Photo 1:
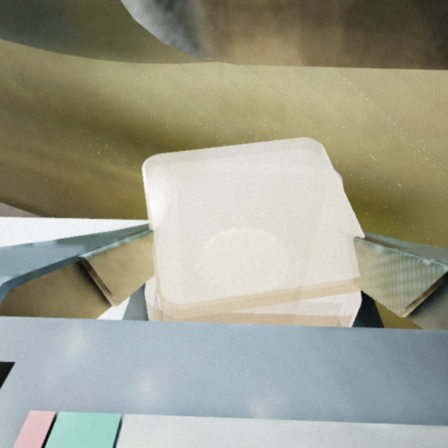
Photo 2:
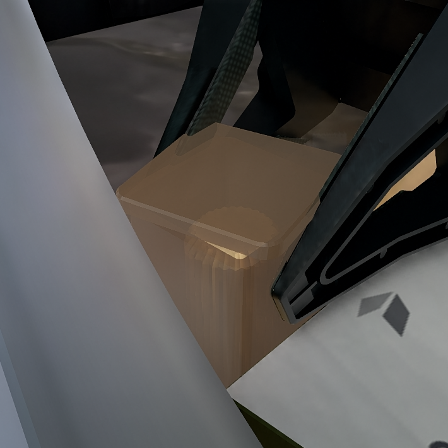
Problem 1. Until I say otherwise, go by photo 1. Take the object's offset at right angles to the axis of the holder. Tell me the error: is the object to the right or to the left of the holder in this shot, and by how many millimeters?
To the left, 0.7 millimeters
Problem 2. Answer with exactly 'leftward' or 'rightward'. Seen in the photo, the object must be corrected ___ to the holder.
rightward
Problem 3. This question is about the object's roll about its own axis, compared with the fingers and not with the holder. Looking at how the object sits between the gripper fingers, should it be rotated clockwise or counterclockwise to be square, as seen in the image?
Clockwise
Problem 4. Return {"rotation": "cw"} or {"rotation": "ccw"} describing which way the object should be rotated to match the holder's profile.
{"rotation": "cw"}
